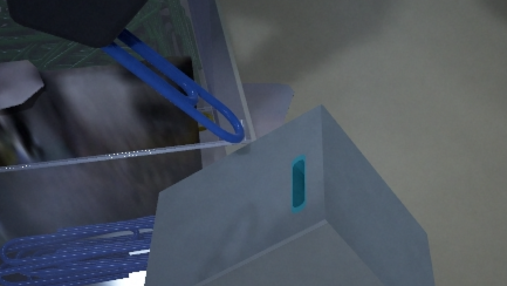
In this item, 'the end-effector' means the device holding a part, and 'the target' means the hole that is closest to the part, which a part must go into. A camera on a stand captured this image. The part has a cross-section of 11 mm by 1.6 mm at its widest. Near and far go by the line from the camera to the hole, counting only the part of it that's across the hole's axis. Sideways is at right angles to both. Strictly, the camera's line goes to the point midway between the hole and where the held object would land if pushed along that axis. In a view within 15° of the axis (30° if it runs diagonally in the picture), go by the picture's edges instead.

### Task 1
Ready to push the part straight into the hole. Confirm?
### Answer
Not yet. Swing the part's tail end 10° to the right and 12° nearer to the camera, pivoting on its leading end. Roll it 9° clockwise, as seen from its tail end. Shift the part 1.7 mm to the right and 8.4 mm nearer to the camera. Then slide it straight in.
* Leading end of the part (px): (243, 137)
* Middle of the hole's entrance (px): (298, 183)
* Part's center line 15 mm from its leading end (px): (172, 82)
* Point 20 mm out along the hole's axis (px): (225, 101)
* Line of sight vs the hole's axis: 58°
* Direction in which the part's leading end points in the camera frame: [0.72, 0.57, 0.40]
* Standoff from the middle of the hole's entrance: 8.7 mm
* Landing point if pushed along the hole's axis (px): (273, 170)
